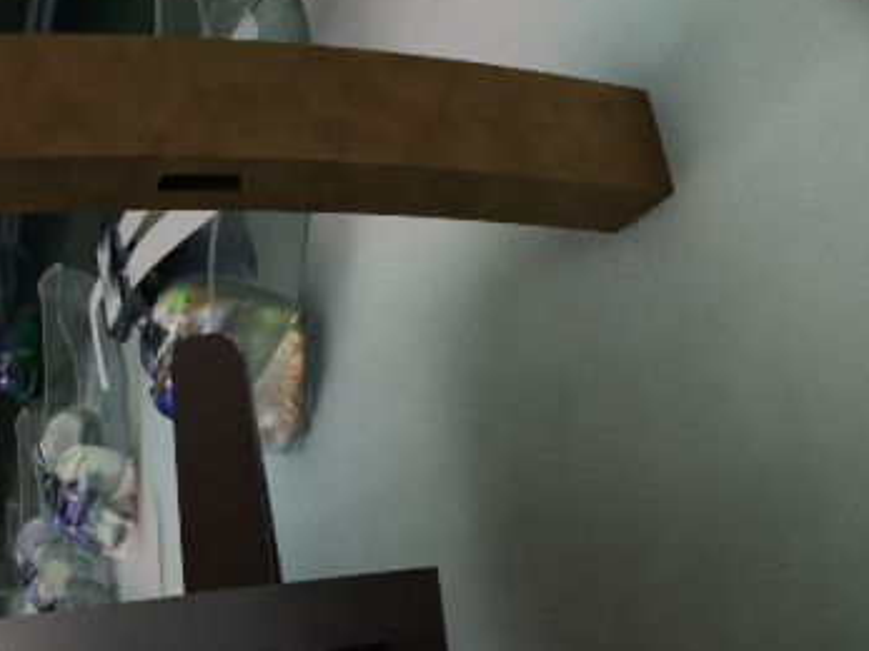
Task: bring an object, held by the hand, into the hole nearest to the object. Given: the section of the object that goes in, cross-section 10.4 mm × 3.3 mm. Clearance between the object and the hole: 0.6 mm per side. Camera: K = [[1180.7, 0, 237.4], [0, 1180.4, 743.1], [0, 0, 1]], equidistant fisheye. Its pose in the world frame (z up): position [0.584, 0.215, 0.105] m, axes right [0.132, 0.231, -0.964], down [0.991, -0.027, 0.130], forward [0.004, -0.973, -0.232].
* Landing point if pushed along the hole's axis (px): (189, 213)
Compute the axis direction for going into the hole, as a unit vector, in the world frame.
[-1.00, 0.00, 0.00]
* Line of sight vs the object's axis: 86.8°
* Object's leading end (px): (206, 333)
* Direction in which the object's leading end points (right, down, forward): [-0.11, -0.95, -0.29]
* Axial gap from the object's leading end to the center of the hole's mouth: 1.75 cm
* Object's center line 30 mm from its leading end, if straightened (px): (237, 562)
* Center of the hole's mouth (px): (203, 182)
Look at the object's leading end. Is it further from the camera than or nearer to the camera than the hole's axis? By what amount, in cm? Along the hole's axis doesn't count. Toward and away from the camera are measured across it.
Further, 0.83 cm
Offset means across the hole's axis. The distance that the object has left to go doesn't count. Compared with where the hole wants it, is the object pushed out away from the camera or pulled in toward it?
Pushed out
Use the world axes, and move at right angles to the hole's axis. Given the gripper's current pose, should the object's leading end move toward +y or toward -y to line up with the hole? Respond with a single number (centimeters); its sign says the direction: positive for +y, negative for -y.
0.86
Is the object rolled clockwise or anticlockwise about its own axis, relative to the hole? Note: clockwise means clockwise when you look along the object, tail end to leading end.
Anticlockwise
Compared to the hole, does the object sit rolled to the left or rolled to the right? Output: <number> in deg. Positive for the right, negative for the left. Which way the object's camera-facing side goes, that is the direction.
-31.2
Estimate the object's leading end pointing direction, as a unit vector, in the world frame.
[-0.96, 0.28, 0.05]
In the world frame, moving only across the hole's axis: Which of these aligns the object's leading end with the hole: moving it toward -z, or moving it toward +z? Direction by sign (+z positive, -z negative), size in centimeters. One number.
-0.01
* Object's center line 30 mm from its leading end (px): (232, 563)
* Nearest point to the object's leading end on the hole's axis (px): (221, 308)
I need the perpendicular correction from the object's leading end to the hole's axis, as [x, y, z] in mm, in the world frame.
[0.0, 8.6, -0.1]
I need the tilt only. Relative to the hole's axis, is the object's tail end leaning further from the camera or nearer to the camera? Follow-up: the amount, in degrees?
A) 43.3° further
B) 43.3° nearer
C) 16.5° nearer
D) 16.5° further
D
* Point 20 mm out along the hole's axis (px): (224, 327)
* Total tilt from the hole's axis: 16.6°
